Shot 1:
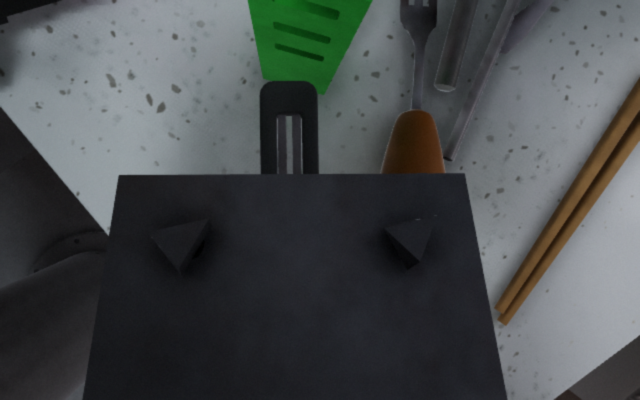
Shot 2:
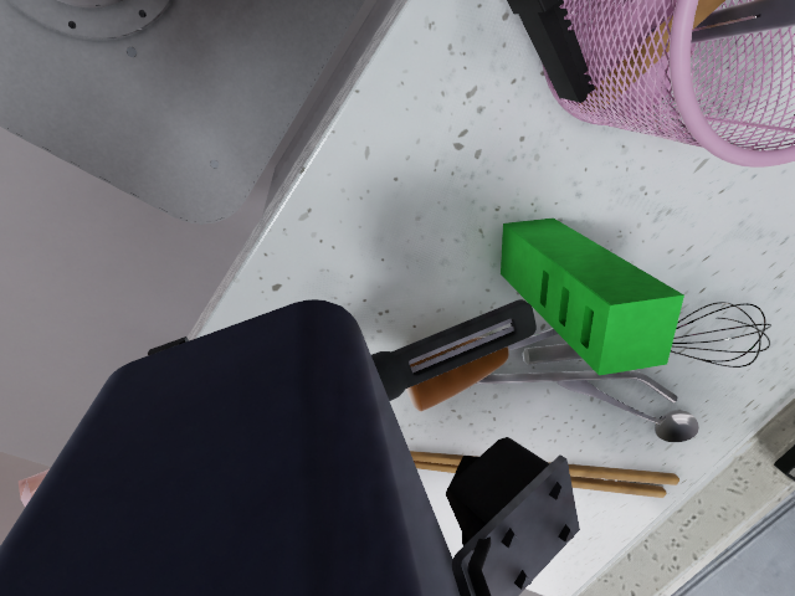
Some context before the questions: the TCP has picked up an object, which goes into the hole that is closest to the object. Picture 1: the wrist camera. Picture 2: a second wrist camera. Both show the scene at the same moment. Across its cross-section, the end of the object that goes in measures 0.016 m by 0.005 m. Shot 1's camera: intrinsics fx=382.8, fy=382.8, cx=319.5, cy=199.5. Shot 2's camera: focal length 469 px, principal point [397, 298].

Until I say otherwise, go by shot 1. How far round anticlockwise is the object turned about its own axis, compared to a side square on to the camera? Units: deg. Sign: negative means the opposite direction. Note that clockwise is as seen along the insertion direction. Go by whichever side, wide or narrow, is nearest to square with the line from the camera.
2.3

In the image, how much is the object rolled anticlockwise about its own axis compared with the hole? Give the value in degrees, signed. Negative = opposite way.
4.0

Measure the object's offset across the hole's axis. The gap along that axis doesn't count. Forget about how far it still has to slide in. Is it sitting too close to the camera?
Yes

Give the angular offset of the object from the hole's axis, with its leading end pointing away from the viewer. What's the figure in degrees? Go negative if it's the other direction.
4.4

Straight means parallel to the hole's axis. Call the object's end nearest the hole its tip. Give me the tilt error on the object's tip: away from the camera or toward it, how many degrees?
Away from the camera, 4.4°

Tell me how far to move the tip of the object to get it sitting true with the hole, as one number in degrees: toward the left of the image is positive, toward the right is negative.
-14.1°

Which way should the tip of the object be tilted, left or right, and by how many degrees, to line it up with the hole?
Right, 14.1 degrees

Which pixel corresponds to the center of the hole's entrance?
[302, 33]

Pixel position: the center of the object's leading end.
[288, 82]

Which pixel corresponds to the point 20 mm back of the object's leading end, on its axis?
[289, 154]

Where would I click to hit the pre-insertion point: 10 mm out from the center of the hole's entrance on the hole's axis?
[293, 67]

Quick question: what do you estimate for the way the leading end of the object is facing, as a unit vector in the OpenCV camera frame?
[-0.02, -1.00, 0.00]

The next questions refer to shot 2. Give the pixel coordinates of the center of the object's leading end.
[532, 315]

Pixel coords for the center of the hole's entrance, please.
[563, 306]

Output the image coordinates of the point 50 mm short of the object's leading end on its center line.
[416, 363]

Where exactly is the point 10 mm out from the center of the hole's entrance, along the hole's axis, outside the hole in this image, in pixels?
[541, 309]

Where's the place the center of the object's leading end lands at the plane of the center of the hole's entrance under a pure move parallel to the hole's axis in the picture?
[568, 310]

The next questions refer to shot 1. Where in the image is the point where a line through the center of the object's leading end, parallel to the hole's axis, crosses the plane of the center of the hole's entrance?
[301, 27]
